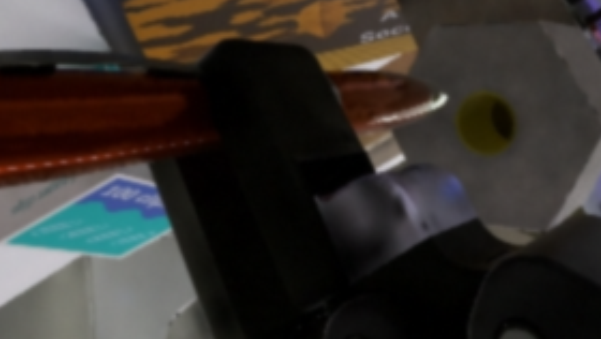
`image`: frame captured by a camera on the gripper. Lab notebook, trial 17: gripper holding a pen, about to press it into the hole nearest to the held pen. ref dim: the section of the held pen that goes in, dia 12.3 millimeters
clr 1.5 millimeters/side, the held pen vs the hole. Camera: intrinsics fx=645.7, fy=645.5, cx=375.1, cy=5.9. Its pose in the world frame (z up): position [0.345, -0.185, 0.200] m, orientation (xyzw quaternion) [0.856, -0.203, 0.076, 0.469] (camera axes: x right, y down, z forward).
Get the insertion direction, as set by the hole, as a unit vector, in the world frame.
[0.38, -0.89, -0.25]

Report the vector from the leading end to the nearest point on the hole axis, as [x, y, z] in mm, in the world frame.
[2.0, -1.8, 9.4]

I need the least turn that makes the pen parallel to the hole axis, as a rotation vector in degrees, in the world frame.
[1, 1, 0]

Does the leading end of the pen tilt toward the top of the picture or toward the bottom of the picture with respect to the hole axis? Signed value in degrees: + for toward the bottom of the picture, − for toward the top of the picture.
1

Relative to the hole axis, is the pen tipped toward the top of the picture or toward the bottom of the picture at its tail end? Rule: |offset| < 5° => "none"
none

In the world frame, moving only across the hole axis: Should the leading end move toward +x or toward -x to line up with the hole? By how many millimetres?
+x, 2.0 mm

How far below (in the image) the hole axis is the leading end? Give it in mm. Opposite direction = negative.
-8.6

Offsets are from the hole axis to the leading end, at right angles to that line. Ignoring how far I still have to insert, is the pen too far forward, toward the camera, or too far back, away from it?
It's too far back.

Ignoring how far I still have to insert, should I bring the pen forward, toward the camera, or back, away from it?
I should bring it forward.

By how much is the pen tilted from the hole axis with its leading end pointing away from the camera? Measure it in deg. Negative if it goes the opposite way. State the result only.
0
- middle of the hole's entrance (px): (485, 123)
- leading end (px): (441, 96)
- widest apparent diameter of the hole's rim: 59 px
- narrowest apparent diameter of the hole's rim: 54 px
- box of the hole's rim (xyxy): [458, 94, 513, 152]
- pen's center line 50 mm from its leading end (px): (325, 104)
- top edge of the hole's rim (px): (479, 94)
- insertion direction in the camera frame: [0.51, 0.07, 0.86]
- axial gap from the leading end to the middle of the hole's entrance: 14.6 mm
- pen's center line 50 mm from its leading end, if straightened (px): (328, 109)
